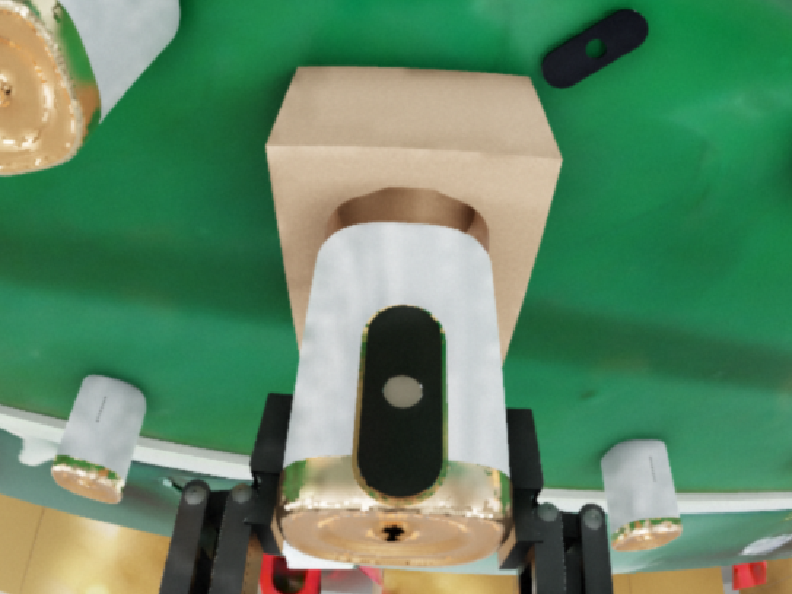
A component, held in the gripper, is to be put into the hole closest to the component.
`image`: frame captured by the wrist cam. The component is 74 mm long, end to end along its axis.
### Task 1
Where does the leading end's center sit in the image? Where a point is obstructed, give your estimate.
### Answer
[402, 283]

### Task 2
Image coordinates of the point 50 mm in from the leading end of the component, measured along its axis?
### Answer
[396, 444]

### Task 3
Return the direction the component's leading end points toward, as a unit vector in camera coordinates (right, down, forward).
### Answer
[0.06, -0.79, 0.61]

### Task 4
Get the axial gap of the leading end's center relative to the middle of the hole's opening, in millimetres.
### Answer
18.0 mm

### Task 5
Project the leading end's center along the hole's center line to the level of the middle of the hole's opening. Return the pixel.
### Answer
[403, 240]

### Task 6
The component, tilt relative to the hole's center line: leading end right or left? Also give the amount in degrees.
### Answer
0 degrees

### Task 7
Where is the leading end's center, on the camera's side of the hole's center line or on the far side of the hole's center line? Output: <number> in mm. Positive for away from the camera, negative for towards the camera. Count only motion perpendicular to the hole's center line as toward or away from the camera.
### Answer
-7.4

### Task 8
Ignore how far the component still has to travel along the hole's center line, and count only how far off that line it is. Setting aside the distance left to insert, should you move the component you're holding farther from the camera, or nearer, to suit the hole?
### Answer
Farther

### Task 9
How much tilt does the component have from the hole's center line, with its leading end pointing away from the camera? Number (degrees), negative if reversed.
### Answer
-2

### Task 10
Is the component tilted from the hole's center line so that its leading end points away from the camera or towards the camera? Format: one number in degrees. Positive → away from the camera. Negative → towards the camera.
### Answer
-2

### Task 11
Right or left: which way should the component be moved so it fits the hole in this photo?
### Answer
right

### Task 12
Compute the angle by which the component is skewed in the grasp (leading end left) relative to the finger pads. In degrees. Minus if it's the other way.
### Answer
1
